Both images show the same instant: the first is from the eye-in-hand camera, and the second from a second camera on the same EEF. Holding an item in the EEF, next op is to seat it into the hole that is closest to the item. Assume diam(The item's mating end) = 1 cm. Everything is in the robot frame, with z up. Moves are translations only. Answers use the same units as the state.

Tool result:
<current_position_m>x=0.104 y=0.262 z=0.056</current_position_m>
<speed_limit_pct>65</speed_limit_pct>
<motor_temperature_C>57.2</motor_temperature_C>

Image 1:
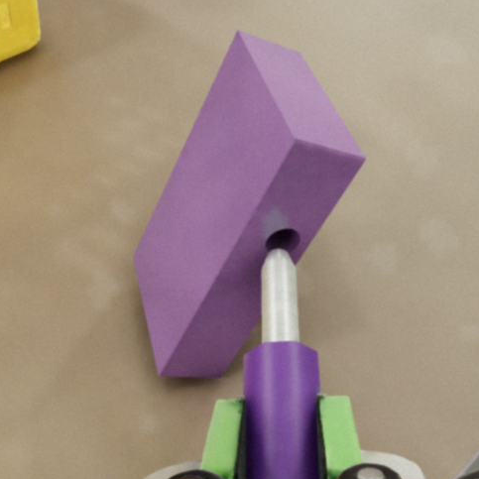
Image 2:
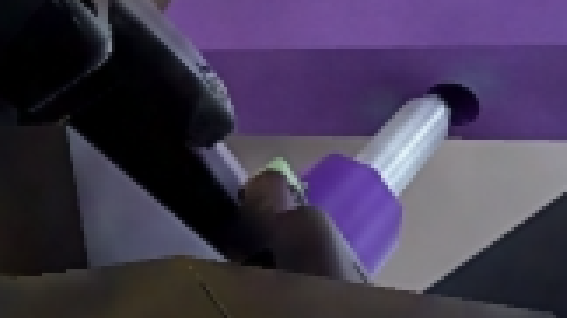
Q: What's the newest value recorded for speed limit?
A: 65%
